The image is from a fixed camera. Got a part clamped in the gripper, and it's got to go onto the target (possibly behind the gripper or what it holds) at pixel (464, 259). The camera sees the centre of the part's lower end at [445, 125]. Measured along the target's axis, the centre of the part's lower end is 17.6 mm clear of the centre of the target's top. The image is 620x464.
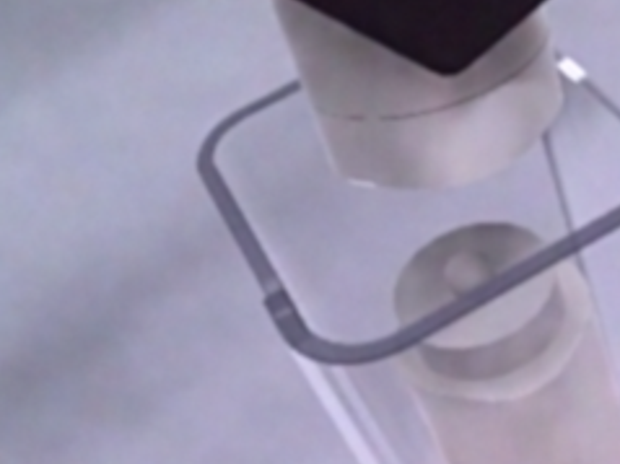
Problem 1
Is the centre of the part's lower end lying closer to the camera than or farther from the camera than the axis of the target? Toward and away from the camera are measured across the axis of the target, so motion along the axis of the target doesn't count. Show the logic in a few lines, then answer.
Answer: Lower end at [445, 125], target at [464, 259]
Gap along the axis ≈ 17.6 mm
Pushed straight on, it lands at [488, 245]
Its miss has a component of 4.8 px farther from the camera
Scale that way ≈ 6.22 px/mm
Offset = 4.8 / 6.22 = 0.8 mm
So: Farther

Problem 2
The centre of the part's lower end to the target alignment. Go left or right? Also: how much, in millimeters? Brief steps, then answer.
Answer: Lower end at [445, 125], target at [464, 259]
Gap along the axis ≈ 17.6 mm
Pushed straight on, it lands at [488, 245]
Its miss has a component of 27.6 px right
Scale that way ≈ 8.98 px/mm
Offset = 27.6 / 8.98 = 3.1 mm
So: Left, 3.1 mm

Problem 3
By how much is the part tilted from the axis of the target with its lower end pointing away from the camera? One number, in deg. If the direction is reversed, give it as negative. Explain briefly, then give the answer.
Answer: If it were straight, the part would be seen about 53° from end-on
It's seen about 63° from end-on
Its back end leans 63 - 53 = 10° farther from the camera, so its lower end points closer to the camera
So: -10
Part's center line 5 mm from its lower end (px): [432, 80]
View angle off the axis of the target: 46°
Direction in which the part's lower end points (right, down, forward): [0.22, 0.76, 0.61]
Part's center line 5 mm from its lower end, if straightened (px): [431, 86]
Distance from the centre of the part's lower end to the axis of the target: 3.2 mm
